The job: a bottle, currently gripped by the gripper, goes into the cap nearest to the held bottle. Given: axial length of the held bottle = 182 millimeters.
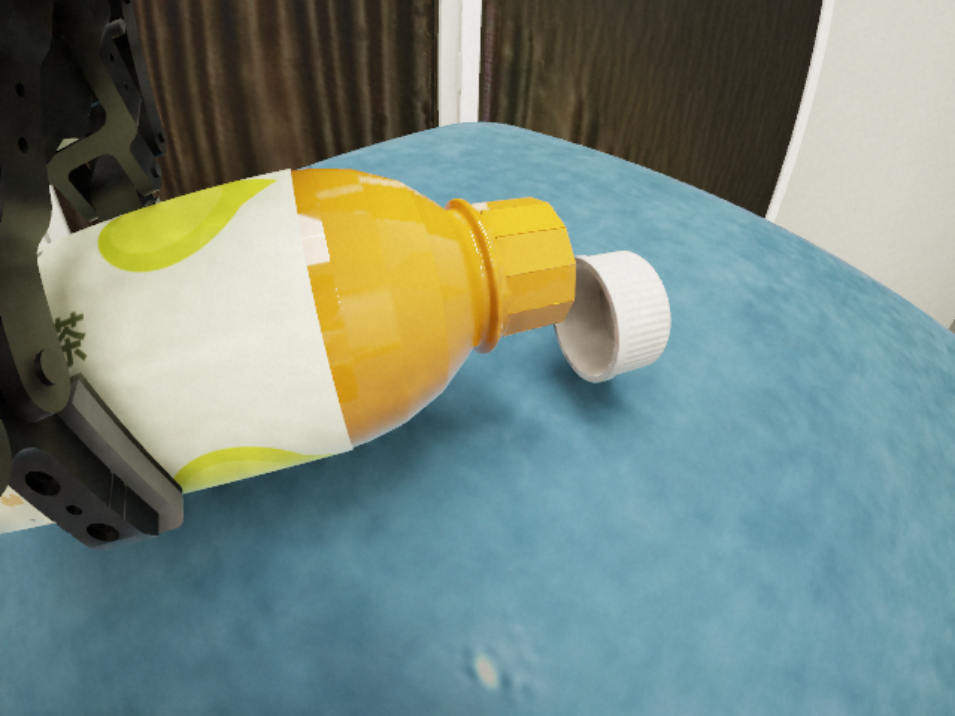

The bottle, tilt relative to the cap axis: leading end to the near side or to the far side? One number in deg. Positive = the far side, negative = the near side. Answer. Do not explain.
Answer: 1.8
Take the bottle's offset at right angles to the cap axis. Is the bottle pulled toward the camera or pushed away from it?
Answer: pulled
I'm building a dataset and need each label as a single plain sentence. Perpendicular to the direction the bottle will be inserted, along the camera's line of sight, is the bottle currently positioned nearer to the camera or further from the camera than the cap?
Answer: It is positioned nearer to the camera.
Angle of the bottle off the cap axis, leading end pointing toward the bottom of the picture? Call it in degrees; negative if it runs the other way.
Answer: -0.7
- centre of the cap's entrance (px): (580, 320)
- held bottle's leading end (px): (540, 261)
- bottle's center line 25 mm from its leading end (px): (453, 278)
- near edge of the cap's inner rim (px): (613, 318)
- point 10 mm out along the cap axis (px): (553, 327)
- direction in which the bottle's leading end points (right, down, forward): [0.92, -0.24, 0.31]
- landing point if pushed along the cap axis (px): (594, 253)
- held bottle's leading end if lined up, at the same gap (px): (531, 332)
